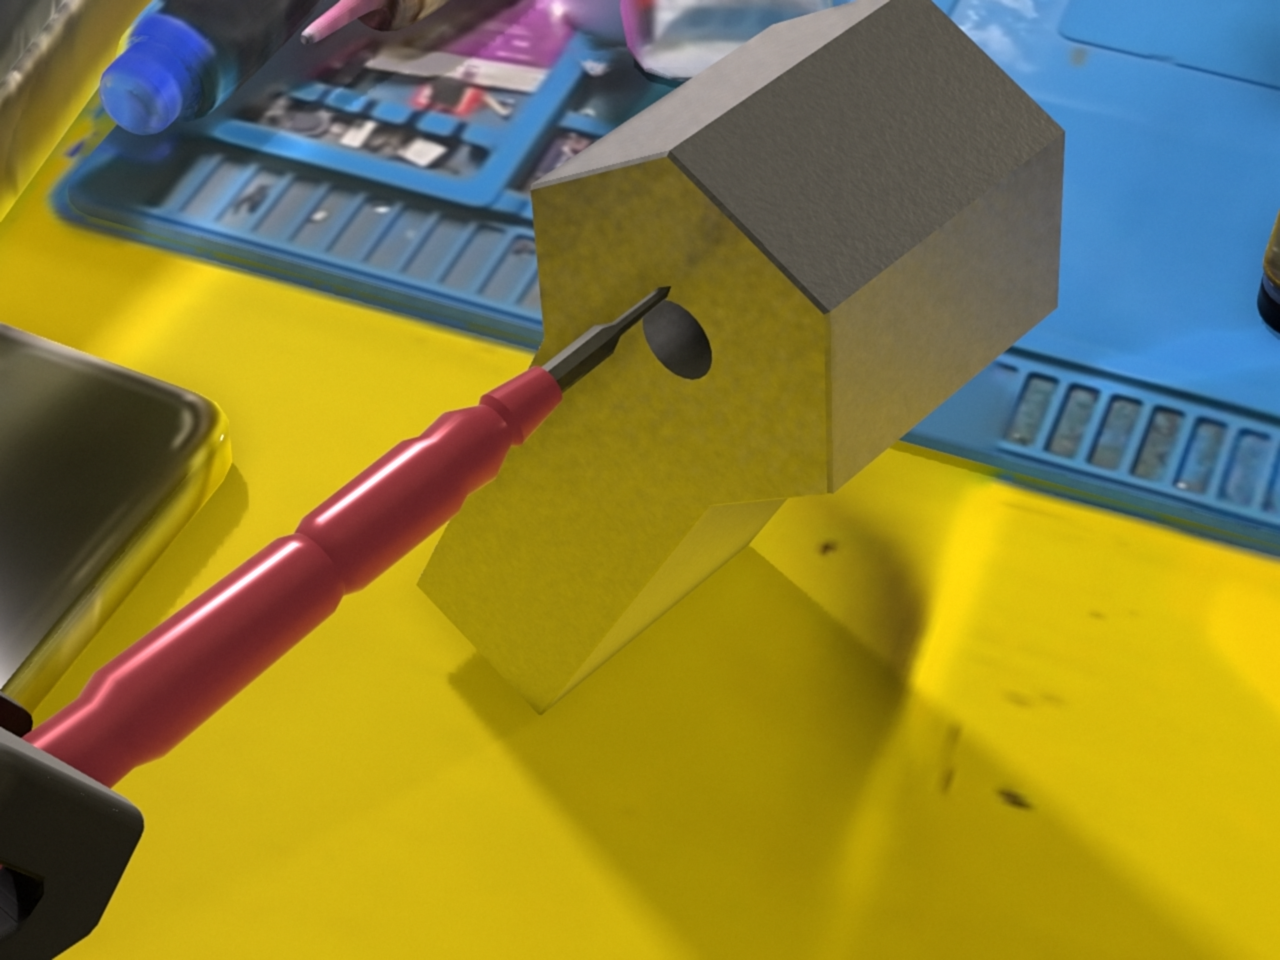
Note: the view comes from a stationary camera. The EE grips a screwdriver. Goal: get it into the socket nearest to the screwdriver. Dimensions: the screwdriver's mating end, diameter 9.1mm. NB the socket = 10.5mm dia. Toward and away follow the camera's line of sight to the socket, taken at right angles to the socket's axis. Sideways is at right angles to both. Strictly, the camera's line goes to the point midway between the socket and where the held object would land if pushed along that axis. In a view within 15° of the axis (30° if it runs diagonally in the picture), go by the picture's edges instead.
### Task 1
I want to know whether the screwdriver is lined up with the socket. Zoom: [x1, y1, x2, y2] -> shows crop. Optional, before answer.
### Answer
[360, 90, 730, 460]
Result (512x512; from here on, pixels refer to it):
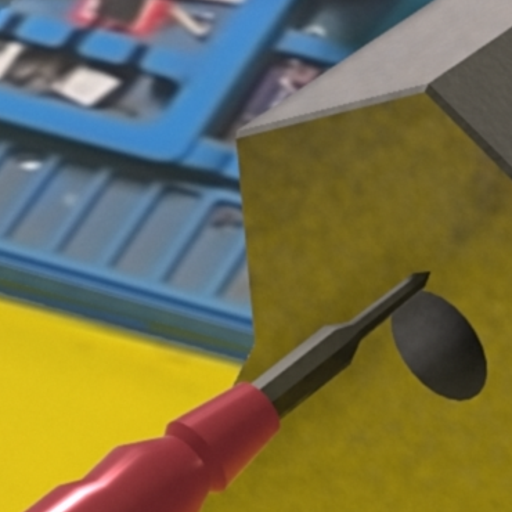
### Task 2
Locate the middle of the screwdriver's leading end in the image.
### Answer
(431, 271)
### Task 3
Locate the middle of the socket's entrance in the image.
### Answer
(438, 345)
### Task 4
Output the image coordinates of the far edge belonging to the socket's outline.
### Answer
(407, 367)
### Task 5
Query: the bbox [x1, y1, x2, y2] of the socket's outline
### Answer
[390, 289, 487, 401]
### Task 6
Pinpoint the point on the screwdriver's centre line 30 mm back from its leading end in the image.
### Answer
(168, 478)
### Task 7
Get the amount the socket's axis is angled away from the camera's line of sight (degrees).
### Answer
53°
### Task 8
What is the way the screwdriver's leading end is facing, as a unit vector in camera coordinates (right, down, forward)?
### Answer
[0.70, -0.58, 0.42]
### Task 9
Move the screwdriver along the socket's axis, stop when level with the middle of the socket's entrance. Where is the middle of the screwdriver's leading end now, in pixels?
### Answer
(443, 262)
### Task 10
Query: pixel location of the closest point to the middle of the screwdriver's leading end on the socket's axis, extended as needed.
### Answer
(427, 354)
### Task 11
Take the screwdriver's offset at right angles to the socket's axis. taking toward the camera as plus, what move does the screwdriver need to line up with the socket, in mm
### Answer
-7.2 mm
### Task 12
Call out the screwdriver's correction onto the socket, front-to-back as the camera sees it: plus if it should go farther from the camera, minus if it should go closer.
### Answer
+7.2 mm
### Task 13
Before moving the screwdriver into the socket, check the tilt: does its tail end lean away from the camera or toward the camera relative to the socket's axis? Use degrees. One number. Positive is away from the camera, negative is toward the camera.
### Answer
10
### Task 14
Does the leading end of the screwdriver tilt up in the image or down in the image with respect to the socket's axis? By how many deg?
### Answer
Up, 2°
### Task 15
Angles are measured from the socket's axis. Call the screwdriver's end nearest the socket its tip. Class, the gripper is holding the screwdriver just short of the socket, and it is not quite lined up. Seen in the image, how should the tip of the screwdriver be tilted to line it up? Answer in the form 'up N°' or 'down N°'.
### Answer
down 2°
